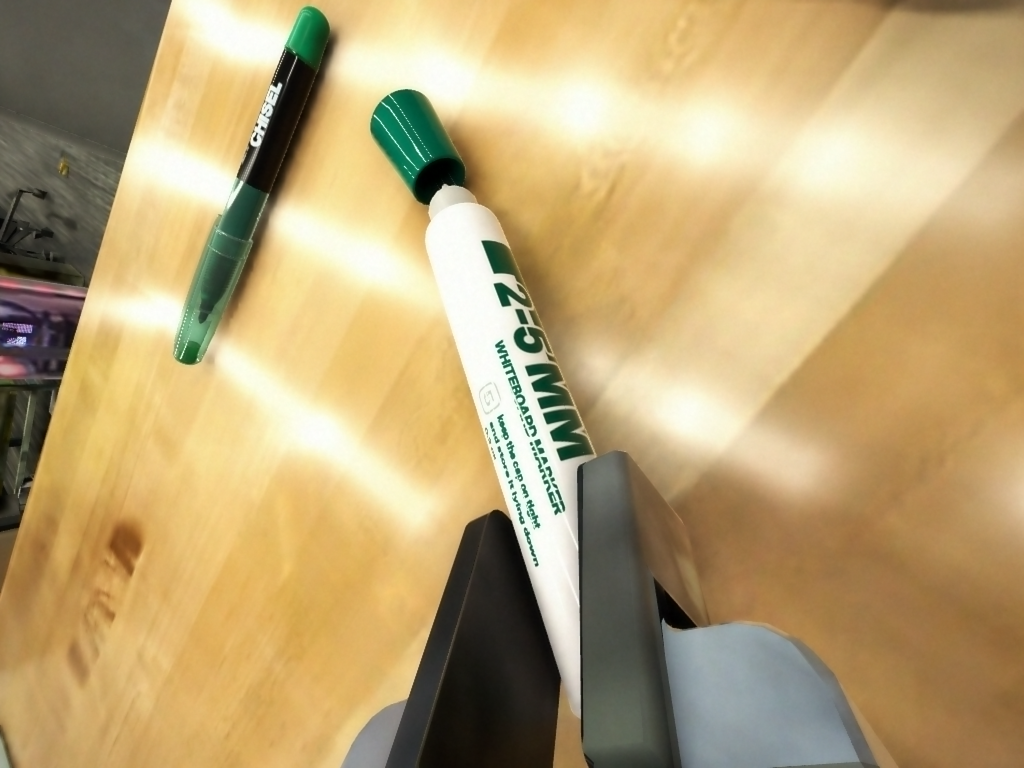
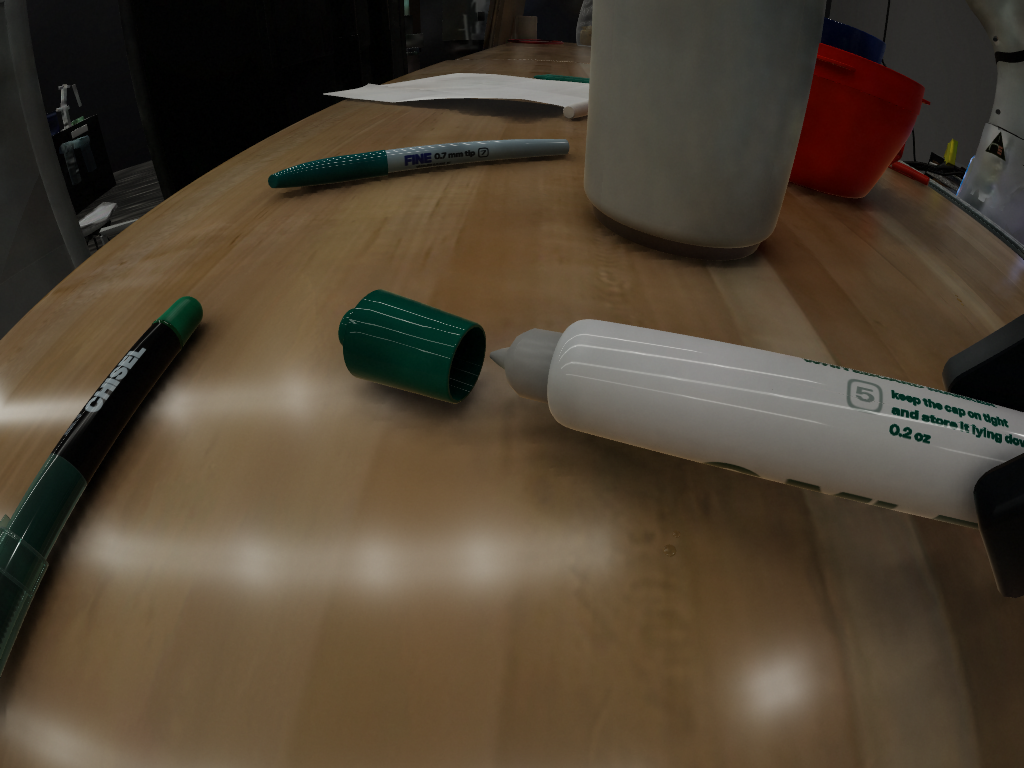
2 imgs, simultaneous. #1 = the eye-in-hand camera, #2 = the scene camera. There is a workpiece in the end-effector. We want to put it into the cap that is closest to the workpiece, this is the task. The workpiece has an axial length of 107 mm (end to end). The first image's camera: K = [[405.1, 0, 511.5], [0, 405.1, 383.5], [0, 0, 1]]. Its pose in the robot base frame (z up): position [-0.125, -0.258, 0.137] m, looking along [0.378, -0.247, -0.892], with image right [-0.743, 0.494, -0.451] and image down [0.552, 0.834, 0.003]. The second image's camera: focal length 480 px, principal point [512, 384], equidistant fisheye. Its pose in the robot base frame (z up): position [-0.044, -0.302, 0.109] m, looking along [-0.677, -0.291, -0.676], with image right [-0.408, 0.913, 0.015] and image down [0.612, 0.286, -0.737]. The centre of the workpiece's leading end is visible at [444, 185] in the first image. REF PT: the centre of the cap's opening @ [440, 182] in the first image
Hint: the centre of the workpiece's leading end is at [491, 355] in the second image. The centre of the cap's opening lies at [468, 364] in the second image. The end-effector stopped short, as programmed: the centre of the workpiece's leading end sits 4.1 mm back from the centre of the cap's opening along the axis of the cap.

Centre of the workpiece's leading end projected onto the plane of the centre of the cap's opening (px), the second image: [470, 348]
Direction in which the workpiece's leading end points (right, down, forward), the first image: [-0.31, -0.87, 0.37]
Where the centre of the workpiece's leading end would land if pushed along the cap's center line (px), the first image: [437, 173]
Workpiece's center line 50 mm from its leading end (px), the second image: [789, 419]
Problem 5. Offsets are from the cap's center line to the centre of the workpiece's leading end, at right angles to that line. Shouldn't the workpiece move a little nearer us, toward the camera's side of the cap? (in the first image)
No
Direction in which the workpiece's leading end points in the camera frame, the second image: [-0.85, -0.20, 0.49]
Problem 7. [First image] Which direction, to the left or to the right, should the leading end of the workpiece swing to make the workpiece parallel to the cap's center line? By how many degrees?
Left, 9°
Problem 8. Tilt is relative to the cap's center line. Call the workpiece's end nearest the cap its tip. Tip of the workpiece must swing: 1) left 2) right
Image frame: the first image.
1
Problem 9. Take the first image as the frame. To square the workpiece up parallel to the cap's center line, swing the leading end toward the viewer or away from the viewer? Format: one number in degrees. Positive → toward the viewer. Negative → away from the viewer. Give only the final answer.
9
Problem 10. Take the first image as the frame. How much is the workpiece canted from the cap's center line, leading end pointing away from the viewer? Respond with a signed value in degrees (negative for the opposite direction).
9
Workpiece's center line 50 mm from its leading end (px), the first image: [508, 360]
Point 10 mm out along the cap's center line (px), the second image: [519, 379]
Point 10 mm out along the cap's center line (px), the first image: [458, 211]
